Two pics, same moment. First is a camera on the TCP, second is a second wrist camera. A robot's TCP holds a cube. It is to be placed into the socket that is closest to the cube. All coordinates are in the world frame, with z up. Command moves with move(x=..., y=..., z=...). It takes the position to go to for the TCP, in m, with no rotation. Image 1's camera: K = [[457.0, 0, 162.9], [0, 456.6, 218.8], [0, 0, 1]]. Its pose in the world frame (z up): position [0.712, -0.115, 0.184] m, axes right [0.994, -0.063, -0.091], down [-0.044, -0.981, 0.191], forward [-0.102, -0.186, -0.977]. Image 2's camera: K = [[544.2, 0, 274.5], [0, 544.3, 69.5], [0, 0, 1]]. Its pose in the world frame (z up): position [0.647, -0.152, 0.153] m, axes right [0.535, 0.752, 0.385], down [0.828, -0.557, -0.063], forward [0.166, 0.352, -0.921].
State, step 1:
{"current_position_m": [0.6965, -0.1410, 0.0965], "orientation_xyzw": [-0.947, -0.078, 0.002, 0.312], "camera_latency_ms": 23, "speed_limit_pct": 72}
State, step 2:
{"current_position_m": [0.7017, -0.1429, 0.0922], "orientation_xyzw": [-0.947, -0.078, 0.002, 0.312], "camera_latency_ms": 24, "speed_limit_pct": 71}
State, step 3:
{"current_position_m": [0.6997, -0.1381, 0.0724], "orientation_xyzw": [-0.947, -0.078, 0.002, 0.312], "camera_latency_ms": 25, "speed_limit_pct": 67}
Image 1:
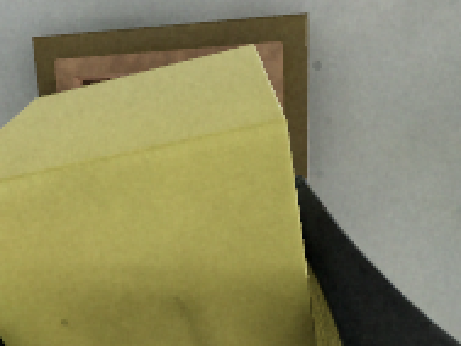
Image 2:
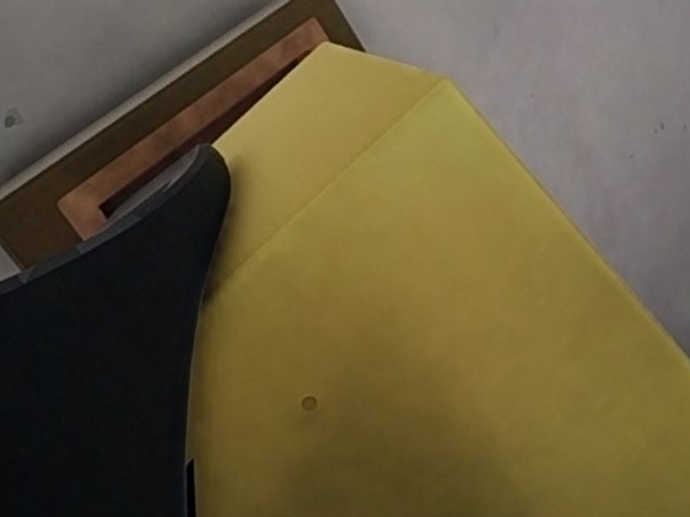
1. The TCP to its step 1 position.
move(x=0.6965, y=-0.1410, z=0.0965)
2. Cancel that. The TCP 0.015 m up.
move(x=0.6997, y=-0.1381, z=0.0874)
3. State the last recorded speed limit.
67%
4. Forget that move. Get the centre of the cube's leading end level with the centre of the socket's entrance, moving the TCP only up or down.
move(x=0.6997, y=-0.1381, z=0.0546)
